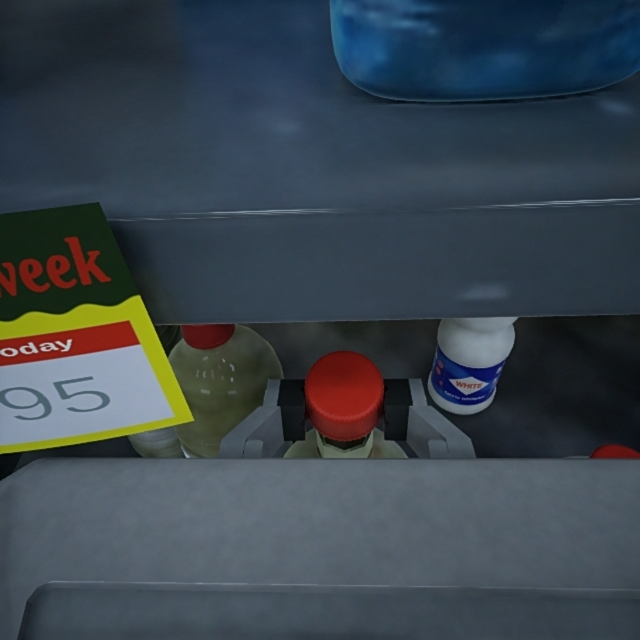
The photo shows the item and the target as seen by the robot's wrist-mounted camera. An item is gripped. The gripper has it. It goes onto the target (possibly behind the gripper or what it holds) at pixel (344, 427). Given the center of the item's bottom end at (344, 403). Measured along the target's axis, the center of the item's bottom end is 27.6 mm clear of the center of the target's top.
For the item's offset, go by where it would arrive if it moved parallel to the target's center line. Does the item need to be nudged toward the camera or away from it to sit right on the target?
Away from it
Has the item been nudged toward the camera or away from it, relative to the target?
Toward it
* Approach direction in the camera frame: [0.05, 0.71, 0.70]
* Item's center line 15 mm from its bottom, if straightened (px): (343, 380)
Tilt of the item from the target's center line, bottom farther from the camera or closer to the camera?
Farther
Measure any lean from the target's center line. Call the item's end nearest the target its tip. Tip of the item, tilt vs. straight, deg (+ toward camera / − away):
-13°
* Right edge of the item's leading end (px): (383, 403)
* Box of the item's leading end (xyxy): [305, 368, 383, 441]
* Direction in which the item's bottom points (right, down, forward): [0.05, 0.54, 0.84]
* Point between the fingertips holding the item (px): (344, 389)
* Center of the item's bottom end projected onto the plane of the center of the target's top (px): (344, 441)
